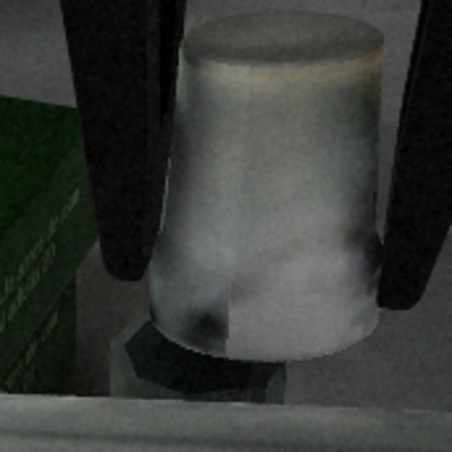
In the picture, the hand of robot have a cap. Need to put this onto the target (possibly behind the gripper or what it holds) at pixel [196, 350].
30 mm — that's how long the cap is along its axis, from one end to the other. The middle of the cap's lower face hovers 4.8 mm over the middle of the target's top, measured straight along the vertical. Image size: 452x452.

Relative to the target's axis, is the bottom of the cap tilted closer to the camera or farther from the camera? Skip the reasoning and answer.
closer
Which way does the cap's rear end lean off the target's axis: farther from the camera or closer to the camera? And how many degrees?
farther, 10°
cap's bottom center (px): (262, 317)
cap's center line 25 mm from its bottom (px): (279, 82)
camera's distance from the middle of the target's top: 19.9 cm
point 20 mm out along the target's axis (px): (203, 187)
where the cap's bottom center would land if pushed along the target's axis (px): (259, 355)
